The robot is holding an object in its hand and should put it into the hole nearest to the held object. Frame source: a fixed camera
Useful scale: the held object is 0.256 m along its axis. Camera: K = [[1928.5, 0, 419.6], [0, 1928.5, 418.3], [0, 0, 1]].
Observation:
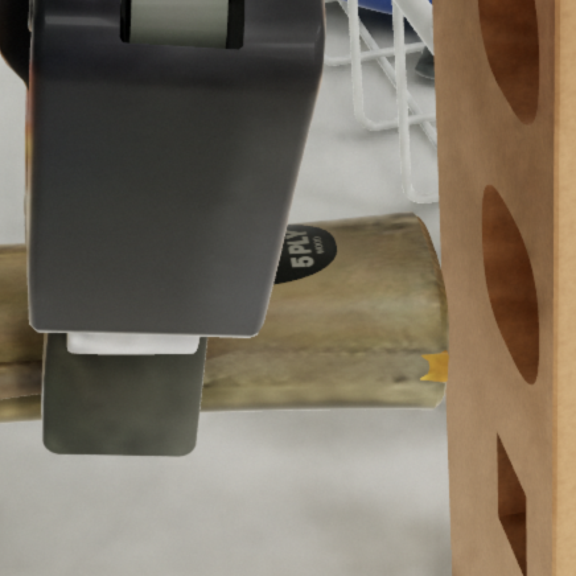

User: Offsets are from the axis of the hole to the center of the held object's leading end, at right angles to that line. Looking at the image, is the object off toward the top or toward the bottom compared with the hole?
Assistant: It's off toward the bottom of the image.
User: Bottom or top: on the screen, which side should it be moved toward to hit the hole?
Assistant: top
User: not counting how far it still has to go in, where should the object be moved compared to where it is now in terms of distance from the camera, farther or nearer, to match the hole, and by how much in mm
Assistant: farther, 3.3 mm
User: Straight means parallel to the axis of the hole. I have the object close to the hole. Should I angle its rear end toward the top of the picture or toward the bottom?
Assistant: Bottom
